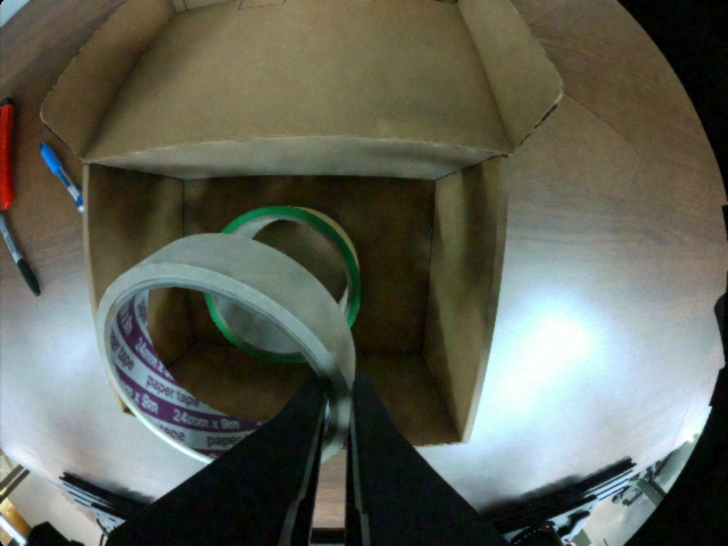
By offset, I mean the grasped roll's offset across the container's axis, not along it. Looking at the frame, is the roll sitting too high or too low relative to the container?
Too low

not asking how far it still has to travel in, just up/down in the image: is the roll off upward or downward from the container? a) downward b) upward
a

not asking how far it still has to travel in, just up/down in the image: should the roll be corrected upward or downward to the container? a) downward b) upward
b

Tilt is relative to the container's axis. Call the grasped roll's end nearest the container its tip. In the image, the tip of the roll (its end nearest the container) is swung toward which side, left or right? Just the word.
right

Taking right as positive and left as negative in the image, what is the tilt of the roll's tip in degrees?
2°

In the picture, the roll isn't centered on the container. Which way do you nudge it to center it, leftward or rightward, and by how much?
Rightward, 8 mm

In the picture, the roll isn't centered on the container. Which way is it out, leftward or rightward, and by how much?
Leftward, 8 mm

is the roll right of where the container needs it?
no

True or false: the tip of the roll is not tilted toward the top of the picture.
False

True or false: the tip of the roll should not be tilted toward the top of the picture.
True
